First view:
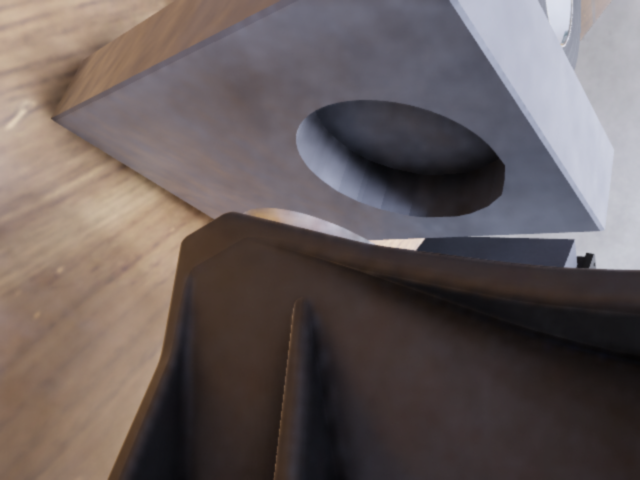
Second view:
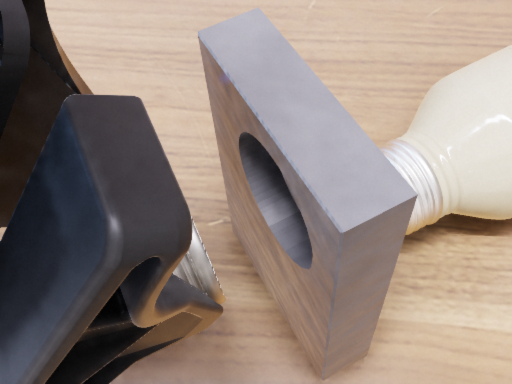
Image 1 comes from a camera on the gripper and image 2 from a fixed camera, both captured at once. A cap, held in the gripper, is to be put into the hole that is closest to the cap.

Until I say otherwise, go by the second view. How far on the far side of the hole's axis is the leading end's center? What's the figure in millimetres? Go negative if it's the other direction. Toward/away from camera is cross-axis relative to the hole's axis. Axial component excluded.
8
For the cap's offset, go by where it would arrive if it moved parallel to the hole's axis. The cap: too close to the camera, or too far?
Too far
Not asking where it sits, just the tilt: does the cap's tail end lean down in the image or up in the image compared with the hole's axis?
Up
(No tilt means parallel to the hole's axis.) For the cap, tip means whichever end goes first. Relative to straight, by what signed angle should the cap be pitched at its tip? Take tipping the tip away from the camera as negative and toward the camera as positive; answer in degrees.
-6°
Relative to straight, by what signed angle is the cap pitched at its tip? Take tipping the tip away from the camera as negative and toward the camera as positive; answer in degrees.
+6°
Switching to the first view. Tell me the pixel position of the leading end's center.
(330, 262)
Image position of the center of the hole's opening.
(396, 168)
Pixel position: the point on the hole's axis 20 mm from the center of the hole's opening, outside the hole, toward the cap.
(372, 254)
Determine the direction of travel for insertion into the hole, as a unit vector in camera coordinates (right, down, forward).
[0.28, -0.90, 0.34]
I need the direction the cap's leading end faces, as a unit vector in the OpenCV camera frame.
[0.39, -0.85, 0.35]
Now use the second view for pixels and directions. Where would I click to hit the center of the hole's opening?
(273, 201)
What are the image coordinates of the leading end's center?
(200, 239)
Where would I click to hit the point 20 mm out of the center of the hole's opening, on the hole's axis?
(212, 230)
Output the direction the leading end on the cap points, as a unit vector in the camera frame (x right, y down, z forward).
[0.92, -0.38, 0.11]
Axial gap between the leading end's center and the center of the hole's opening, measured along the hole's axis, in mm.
23 mm
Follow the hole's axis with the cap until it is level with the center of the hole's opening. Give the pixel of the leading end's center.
(269, 206)
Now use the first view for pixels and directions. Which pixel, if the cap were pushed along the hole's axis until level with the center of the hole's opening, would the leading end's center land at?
(360, 164)
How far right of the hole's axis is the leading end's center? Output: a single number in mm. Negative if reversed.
-8
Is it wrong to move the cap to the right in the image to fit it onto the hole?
No
